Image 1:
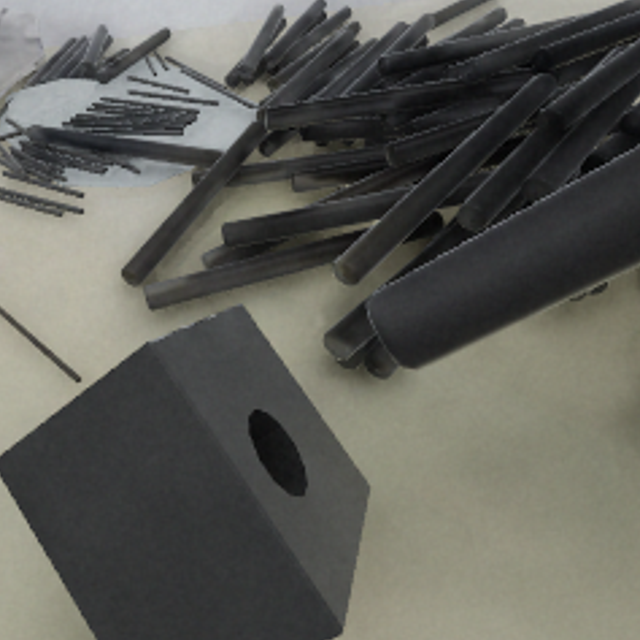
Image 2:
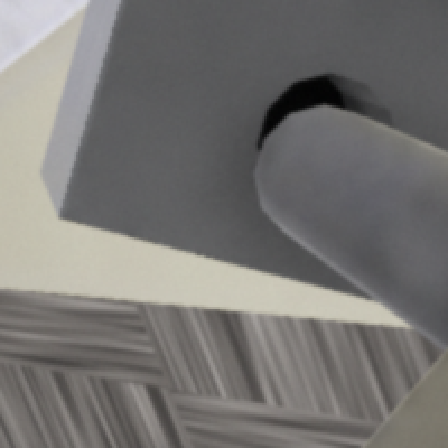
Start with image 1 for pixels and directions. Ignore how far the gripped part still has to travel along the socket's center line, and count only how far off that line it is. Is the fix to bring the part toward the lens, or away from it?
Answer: Away from the lens, 2 mm.
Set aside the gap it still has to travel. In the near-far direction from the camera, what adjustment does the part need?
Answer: Move it farther from the camera.
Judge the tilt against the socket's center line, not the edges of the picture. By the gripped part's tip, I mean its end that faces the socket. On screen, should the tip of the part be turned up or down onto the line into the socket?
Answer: down
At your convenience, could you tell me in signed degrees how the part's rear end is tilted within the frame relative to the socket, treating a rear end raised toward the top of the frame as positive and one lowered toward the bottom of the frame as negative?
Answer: -5°
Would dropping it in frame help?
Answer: Yes
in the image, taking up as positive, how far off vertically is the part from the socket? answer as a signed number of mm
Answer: +5 mm
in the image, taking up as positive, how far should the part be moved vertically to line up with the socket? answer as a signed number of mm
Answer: -5 mm
